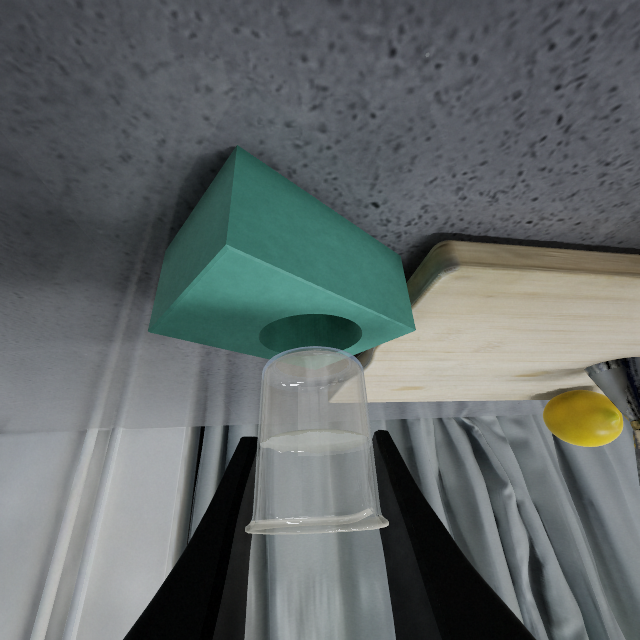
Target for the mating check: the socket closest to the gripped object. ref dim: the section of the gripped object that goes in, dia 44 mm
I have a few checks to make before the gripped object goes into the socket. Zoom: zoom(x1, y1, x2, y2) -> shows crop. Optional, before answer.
zoom(180, 240, 540, 600)
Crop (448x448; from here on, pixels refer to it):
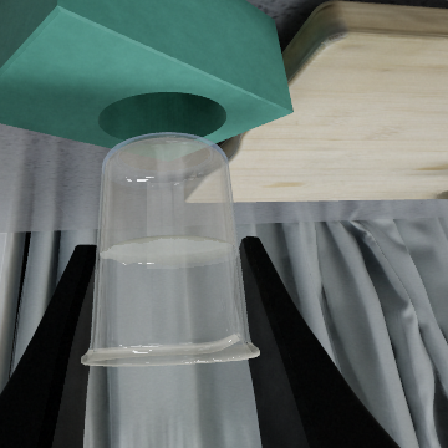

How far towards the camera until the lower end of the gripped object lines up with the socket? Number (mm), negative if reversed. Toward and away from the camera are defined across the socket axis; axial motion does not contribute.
5

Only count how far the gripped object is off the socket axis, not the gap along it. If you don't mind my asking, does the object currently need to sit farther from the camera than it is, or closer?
closer

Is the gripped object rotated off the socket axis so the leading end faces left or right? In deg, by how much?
1° right

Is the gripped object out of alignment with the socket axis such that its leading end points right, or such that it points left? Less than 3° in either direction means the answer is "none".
none

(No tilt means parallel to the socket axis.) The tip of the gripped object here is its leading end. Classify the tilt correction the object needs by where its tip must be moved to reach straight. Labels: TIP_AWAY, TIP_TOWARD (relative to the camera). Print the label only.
TIP_TOWARD
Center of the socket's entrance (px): (162, 121)
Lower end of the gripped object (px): (165, 154)
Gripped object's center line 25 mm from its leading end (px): (167, 226)
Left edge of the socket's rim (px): (98, 124)
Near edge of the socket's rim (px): (161, 92)
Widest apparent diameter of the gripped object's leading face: 113 px
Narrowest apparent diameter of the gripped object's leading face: 46 px
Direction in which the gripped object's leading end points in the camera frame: [-0.04, -0.85, 0.52]
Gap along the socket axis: 11 mm
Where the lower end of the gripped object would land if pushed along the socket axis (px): (164, 127)
